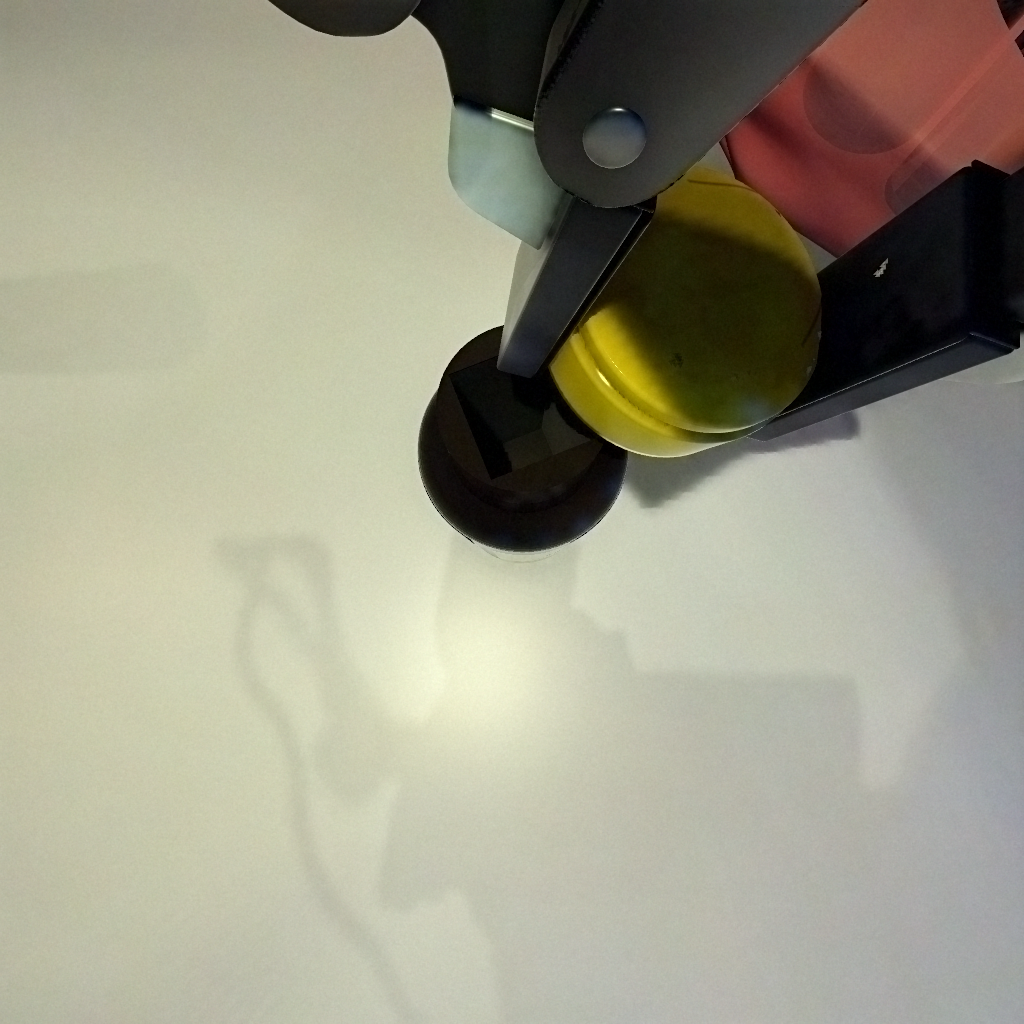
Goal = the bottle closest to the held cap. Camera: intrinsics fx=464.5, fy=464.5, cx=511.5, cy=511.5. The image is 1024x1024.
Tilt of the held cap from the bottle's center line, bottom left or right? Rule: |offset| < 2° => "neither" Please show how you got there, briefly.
Bottom at [654, 341]
10 mm back along its center line: [690, 308]
If it were straight, that would be at [675, 307]
The difference has a component of 15.5 px right
At about 6.86 px/mm, that's 15.5 / 6.86 = 2.3 mm
Its upper end leans asin(2.3 / 10) = 13° that way, so its bottom points left
So: Left

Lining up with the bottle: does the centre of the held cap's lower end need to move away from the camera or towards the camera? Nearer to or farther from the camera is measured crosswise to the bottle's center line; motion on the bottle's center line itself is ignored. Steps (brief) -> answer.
Bottom at [654, 341], bottle at [524, 404]
Gap along the axis ≈ 5.8 mm
Pushed straight on, it lands at [645, 357]
Its miss has a component of 82.6 px away from the camera
Scale that way ≈ 5.29 px/mm
Offset = 82.6 / 5.29 = 15.6 mm
So: Towards

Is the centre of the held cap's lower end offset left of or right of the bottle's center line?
Right
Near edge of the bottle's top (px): [494, 487]
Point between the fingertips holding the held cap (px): [641, 354]
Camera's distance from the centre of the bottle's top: 8.5 cm
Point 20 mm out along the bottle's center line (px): [527, 350]
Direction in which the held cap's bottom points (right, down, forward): [-0.23, 0.12, 0.97]
